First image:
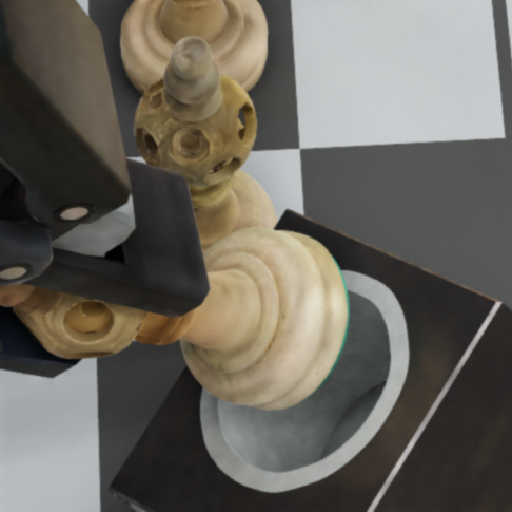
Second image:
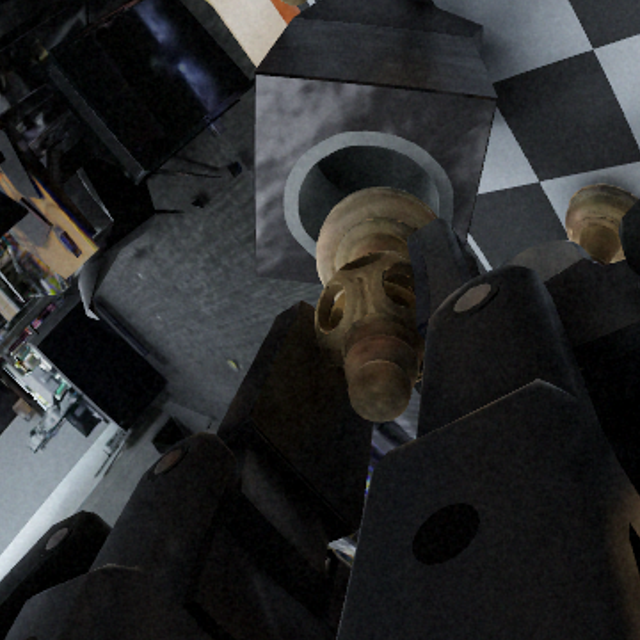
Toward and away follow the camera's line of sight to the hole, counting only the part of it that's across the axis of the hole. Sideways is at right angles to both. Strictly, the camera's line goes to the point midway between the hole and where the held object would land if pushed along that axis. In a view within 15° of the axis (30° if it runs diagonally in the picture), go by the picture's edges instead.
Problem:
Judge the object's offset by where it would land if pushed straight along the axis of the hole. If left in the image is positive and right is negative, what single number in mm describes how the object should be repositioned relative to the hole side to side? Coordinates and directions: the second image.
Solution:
+3.7 mm
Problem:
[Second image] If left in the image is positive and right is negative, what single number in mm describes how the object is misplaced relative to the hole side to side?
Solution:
-3.7 mm
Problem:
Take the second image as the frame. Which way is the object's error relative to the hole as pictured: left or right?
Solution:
Right
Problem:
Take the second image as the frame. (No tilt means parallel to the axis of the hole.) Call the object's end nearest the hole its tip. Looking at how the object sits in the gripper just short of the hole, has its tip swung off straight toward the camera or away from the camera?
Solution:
Its tip has swung 20° away from the camera.
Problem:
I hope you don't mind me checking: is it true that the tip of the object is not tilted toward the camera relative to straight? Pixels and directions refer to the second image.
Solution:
Yes
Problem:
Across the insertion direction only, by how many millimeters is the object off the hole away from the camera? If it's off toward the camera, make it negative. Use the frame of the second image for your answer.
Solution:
+6.1 mm
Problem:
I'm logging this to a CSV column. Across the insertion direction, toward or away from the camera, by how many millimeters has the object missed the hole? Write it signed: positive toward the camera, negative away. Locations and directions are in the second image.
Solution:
-6.1
